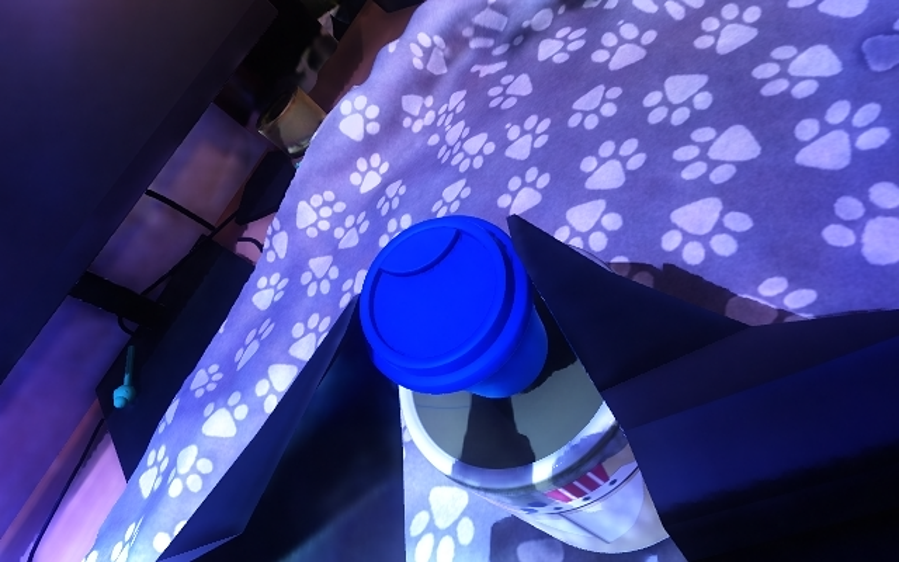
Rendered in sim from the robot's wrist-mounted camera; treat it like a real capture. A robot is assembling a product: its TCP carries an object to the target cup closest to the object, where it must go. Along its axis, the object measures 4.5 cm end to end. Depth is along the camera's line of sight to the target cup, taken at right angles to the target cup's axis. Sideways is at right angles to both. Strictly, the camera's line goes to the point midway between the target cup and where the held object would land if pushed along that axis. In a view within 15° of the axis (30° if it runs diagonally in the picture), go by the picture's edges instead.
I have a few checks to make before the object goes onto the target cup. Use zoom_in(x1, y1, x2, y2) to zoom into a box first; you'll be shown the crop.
zoom_in(350, 72, 840, 562)
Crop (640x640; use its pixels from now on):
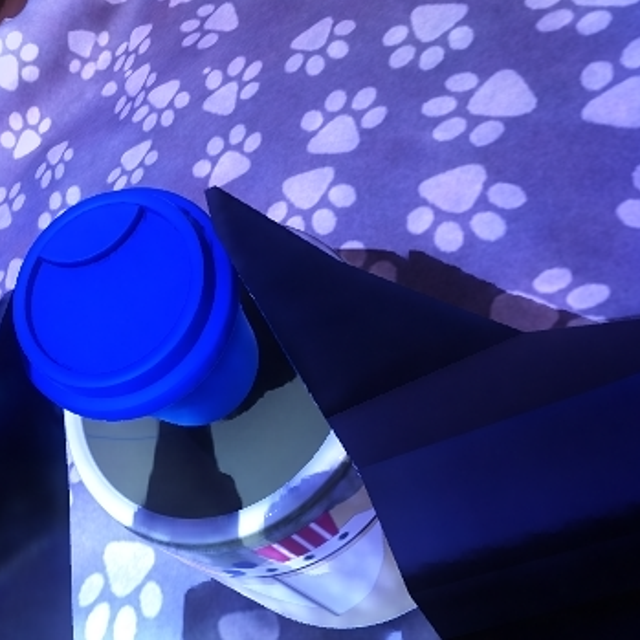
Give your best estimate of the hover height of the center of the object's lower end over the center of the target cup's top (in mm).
7.8 mm
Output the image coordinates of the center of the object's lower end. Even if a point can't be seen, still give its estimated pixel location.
(196,361)
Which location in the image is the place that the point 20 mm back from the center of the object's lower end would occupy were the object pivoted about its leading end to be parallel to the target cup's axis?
(143,321)
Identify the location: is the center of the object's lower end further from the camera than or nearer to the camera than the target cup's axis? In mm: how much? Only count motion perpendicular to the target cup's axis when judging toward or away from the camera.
Nearer, 4.7 mm
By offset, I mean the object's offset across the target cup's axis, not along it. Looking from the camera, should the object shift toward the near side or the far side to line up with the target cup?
Far side
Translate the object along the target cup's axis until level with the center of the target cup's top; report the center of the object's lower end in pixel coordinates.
(213,375)
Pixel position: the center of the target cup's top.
(200,364)
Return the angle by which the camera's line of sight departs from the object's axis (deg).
24°
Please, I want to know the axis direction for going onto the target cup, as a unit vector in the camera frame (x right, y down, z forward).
[0.56, 0.47, 0.68]
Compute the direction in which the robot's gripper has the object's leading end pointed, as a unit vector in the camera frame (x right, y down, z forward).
[0.40, 0.38, 0.83]
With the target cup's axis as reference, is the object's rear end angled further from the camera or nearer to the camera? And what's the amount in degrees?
Nearer, 14°
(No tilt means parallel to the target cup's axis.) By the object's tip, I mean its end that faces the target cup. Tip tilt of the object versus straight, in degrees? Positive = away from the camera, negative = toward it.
+14°
